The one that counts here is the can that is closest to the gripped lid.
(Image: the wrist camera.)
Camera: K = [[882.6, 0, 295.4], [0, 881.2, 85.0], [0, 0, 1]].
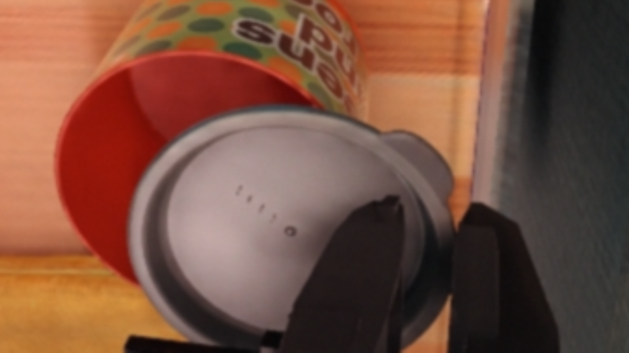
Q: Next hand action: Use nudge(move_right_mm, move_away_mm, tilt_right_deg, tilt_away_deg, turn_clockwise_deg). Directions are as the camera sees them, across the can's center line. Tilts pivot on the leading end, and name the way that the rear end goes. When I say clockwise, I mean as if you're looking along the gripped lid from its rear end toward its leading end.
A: nudge(-19.6, -4.3, 0, 1, 0)
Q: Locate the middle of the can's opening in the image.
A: [205, 190]
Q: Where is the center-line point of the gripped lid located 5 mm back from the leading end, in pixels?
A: [290, 249]
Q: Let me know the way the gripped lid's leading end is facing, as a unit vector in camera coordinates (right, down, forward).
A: [0.11, -0.45, 0.89]
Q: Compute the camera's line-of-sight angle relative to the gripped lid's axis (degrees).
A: 36.9
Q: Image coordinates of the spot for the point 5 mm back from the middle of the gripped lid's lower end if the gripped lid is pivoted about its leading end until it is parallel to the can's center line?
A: [290, 250]
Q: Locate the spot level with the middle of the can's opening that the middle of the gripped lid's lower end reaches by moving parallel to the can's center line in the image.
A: [293, 230]
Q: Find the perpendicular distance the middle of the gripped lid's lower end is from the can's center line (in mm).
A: 20.1
